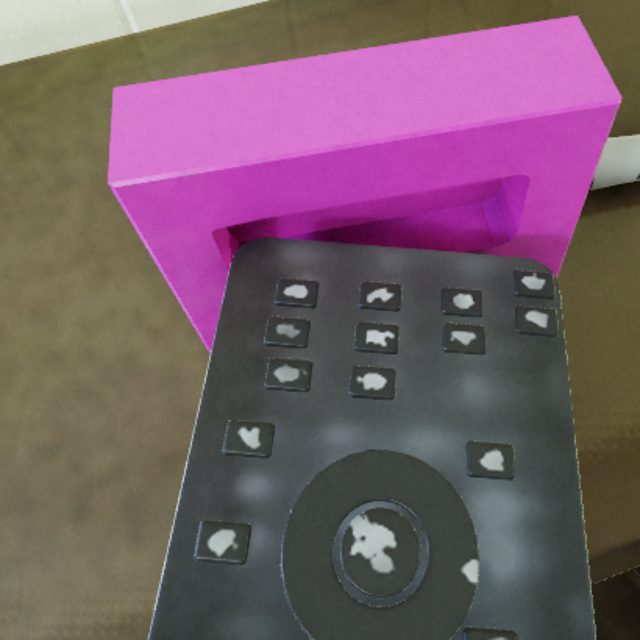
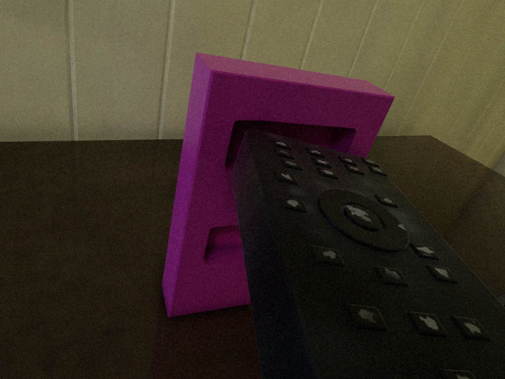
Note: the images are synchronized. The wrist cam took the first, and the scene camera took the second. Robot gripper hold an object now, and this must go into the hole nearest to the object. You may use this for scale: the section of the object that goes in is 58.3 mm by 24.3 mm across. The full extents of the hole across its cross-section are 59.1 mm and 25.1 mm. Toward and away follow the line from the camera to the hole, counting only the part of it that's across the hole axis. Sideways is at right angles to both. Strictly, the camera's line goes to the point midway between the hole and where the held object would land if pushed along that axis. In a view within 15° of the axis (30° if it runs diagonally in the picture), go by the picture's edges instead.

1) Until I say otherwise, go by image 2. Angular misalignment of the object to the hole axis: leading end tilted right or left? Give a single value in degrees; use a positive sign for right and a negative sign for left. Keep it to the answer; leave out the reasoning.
8

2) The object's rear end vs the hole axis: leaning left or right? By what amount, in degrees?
left, 8°

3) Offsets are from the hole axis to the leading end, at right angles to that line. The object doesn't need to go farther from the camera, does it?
No, it doesn't.

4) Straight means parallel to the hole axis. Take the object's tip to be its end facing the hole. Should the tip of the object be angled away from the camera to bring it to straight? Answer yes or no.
no

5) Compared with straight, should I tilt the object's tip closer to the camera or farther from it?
Closer to the camera.

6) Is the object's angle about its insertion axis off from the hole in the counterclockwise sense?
No.

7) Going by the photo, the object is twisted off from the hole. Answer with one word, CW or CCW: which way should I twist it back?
CCW
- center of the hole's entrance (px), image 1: (376, 236)
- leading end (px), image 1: (393, 274)
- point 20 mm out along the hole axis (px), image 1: (396, 330)
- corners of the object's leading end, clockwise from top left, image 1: (247, 232), (547, 256), (520, 311), (258, 291)
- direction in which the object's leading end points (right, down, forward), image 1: [0.06, -0.80, 0.59]
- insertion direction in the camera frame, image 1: [-0.18, -0.79, 0.58]
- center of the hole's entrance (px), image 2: (292, 150)
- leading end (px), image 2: (302, 166)
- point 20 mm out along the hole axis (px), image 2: (316, 176)
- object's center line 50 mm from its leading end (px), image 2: (344, 248)
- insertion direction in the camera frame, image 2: [-0.36, -0.57, 0.74]
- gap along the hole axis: 7 mm
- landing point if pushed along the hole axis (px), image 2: (294, 157)
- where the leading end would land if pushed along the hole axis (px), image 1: (386, 243)

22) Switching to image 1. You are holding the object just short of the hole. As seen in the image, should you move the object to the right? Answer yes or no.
No
